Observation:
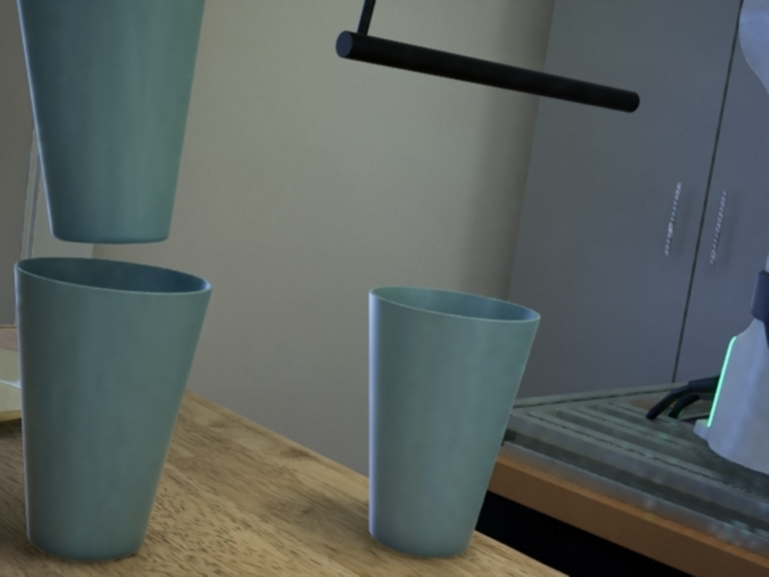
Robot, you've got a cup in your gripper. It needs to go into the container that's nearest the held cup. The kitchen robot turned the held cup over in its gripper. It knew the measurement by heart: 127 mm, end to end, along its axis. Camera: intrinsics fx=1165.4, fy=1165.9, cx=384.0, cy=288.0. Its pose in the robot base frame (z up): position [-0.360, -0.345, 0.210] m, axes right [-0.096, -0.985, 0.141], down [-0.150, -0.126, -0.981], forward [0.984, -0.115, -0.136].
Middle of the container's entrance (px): (115, 274)
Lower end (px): (110, 239)
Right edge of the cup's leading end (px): (168, 240)
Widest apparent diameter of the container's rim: 192 px
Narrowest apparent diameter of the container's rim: 29 px
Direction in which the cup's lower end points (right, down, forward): [-0.03, 0.99, 0.12]
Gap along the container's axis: 1.35 cm
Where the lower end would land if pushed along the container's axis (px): (107, 268)

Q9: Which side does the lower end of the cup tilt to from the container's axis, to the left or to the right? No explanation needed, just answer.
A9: Right

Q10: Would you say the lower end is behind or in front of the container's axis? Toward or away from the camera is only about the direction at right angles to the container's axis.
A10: Behind

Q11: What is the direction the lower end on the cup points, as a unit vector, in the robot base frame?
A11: [-0.03, -0.11, -0.99]

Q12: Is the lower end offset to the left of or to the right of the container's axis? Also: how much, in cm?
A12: Left, 0.39 cm

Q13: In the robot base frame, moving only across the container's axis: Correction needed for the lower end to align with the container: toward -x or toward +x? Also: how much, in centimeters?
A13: Hard to tell from this view: somewhere between 2.10 cm -x and 1.00 cm -x. I'd look again from closer, or from another side.

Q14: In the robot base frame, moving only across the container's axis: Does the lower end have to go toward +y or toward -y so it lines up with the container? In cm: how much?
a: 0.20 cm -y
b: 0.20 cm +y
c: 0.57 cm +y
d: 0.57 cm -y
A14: d

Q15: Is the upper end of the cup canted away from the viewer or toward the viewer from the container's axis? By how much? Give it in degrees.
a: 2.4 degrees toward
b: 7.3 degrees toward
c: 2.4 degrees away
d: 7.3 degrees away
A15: c

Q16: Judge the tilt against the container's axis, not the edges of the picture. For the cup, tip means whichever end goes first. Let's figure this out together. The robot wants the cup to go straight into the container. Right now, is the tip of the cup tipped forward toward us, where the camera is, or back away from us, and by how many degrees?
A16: Forward toward us, 2.4 degrees.
